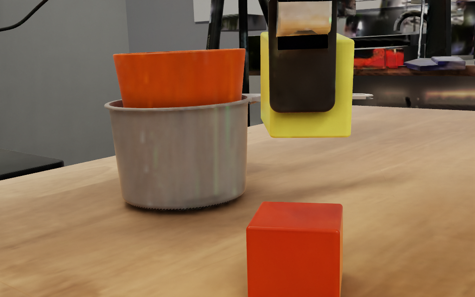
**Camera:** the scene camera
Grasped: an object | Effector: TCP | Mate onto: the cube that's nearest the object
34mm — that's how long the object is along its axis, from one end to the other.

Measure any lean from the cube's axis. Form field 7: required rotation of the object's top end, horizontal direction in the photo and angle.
Left, 2°
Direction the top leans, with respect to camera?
Toward the camera.
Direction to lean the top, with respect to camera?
Away from the camera.
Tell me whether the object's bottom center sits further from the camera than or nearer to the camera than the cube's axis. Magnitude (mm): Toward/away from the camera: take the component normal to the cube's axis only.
7.9 mm further
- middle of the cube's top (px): (296, 213)
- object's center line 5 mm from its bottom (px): (303, 115)
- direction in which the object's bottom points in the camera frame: [0.01, 0.95, 0.30]
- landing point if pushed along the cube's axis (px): (304, 207)
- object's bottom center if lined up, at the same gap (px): (295, 131)
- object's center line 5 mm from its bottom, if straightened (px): (302, 115)
